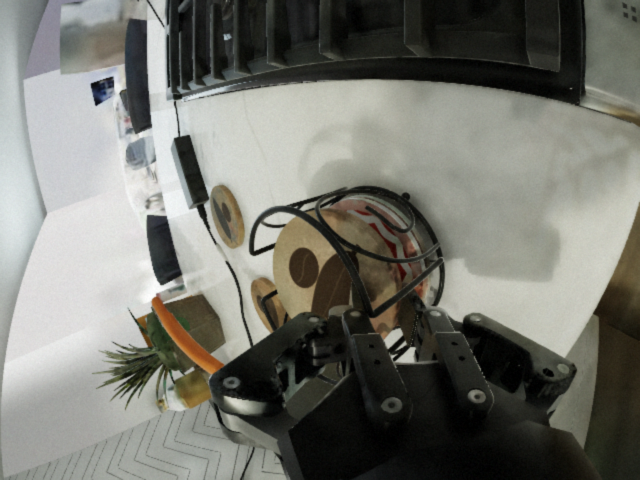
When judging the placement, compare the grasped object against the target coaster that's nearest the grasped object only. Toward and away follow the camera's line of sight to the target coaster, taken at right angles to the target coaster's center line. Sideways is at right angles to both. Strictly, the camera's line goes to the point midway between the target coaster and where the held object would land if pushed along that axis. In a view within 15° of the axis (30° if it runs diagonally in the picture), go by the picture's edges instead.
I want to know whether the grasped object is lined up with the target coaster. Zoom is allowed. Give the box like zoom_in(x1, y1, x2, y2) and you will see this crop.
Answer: zoom_in(230, 110, 500, 380)
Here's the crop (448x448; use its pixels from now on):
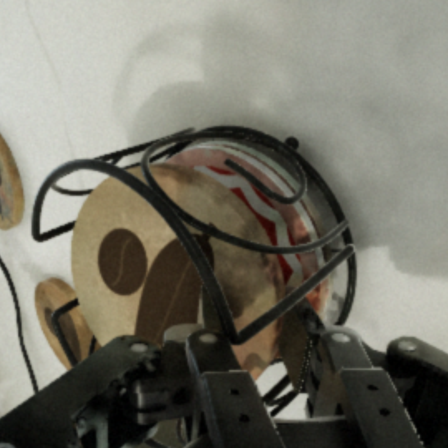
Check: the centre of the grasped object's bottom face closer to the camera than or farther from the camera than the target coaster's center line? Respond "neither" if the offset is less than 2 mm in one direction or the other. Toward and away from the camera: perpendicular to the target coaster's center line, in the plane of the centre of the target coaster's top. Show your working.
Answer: Leading end at [172, 286], target coaster at [219, 261]
Gap along the axis ≈ 28.7 mm
Pushed straight on, it lands at [218, 259]
Its miss has a component of 0.8 px closer to the camera
Scale that way ≈ 1.53 px/mm
Offset = 0.8 / 1.53 = 0.5 mm
=> neither
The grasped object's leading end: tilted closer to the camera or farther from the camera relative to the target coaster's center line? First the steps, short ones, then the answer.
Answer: If it were straight, the grasped object would be seen about 54° from end-on
It's seen about 42° from end-on
Its rear end leans 54 - 42 = 12° closer to the camera, so its leading end points farther from the camera
=> Farther
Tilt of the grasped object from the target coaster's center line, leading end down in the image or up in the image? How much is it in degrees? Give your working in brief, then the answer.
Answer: Leading end at [172, 286]
10 mm back along its center line: [157, 294]
If it were straight, that would be at [154, 296]
The difference has a component of 0.0 px up in the image
At about 2.58 px/mm, that's 0.0 / 2.58 = 0.0 mm
Its rear end leans asin(0.0 / 10) = 0° that way
=> 0°
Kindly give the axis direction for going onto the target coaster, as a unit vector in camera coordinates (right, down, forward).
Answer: [0.73, -0.32, 0.60]
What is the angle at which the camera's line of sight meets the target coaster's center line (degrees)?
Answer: 48
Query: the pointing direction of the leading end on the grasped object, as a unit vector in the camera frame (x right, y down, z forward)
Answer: [0.62, -0.22, 0.76]
